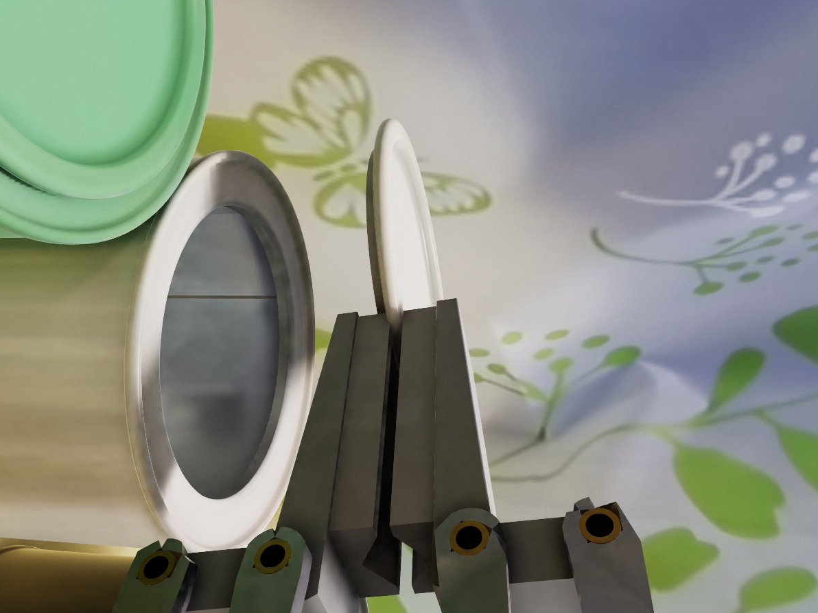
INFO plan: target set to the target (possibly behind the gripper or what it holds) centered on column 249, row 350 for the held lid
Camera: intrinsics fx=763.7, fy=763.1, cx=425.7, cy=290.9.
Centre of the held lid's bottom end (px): [400, 281]
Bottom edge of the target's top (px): [244, 551]
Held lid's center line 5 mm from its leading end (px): [417, 279]
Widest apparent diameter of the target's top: 410 px
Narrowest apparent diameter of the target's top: 178 px
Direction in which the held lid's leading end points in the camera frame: [-0.98, 0.14, 0.14]
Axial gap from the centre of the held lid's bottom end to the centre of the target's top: 36 mm
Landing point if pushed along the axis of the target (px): [276, 281]
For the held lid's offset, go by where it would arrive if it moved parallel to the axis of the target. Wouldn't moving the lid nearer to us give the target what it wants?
Yes
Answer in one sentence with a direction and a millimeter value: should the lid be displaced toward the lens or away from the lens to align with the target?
It should be displaced 17 mm toward the lens.
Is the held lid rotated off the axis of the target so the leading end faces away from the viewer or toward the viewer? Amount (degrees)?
Toward, 3 deg
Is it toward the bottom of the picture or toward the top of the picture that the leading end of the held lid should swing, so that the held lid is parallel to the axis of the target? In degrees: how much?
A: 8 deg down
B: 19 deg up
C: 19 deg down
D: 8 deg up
D
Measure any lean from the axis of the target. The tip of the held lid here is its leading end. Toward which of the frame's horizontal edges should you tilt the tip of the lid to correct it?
Toward the top edge
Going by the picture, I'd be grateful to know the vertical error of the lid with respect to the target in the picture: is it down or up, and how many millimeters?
Up, 19 mm
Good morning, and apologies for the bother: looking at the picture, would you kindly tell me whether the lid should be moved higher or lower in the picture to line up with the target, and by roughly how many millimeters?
Lower, by 19 mm
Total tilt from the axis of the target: 9 deg
